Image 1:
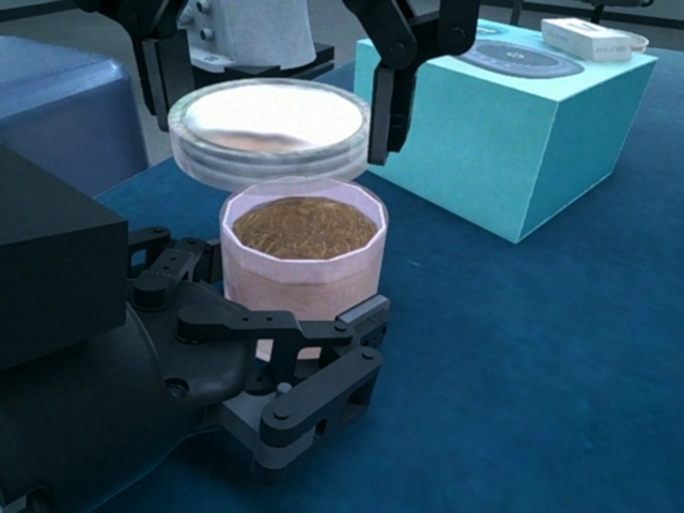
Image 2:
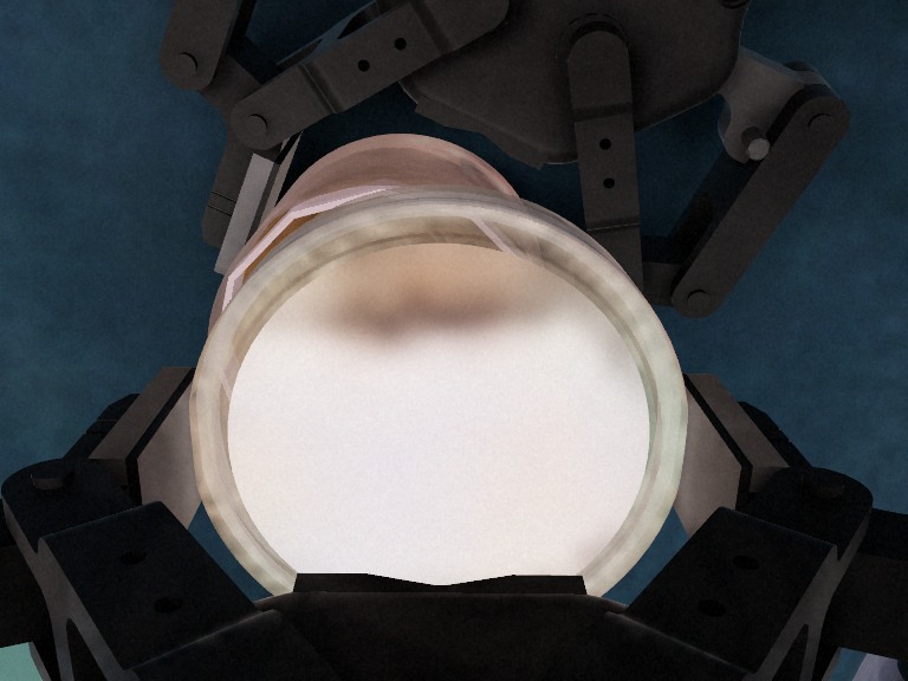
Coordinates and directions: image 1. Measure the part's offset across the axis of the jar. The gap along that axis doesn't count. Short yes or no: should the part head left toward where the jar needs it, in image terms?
No
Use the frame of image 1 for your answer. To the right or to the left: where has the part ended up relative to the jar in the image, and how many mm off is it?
To the left, 13.3 mm
